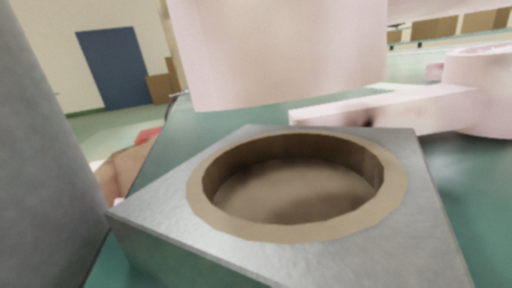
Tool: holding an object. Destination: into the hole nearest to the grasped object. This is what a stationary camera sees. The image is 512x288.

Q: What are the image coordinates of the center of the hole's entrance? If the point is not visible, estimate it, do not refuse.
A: [286, 162]
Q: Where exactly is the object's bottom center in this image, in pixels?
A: [283, 94]
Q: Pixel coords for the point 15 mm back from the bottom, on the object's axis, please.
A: [277, 46]
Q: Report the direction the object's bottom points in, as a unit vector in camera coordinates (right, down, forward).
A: [0.17, 0.95, 0.26]
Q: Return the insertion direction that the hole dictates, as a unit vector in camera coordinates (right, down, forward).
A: [0.14, 0.92, 0.37]
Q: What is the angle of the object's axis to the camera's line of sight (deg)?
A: 87°
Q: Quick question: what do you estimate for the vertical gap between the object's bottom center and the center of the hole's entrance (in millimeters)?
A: 26.2 mm
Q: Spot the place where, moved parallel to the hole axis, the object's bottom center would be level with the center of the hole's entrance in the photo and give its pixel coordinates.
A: [289, 162]
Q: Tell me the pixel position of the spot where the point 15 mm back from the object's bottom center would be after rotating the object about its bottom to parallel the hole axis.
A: [279, 46]
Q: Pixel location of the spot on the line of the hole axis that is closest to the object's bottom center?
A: [279, 94]
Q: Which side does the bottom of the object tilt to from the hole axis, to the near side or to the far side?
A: near side
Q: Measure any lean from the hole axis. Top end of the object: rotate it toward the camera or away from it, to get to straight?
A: Toward
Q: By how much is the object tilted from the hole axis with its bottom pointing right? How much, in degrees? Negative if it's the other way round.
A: +2
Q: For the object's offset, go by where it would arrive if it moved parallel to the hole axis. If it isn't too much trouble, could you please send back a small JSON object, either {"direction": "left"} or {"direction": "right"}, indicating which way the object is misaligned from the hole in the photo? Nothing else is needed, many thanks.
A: {"direction": "right"}
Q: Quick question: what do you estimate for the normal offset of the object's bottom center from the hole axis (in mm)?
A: 1.2 mm
